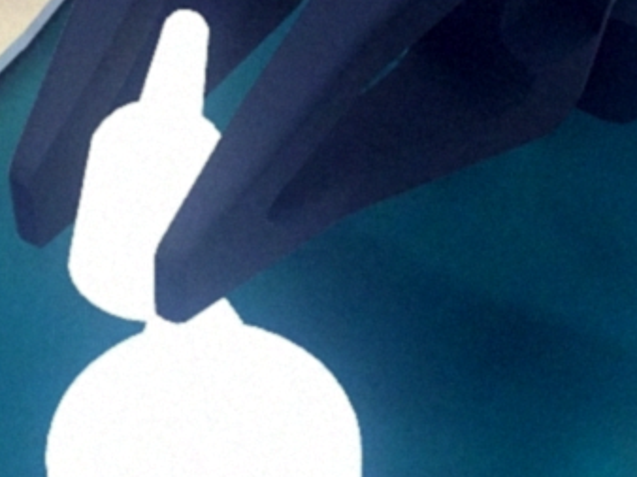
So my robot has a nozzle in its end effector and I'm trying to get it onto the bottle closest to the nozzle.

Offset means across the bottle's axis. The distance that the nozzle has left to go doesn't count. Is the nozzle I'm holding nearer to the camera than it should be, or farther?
It's nearer than it should be.

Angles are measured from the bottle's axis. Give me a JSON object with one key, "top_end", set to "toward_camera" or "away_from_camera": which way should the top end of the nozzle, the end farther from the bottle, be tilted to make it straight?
{"top_end": "toward_camera"}

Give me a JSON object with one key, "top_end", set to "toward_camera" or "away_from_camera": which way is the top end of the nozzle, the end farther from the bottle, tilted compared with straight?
{"top_end": "away_from_camera"}

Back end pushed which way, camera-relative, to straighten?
Toward the camera.

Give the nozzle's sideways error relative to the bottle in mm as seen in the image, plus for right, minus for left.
-6.3 mm

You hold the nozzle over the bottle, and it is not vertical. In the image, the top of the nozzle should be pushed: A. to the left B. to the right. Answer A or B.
A

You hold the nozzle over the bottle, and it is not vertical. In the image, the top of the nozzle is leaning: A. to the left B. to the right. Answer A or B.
B
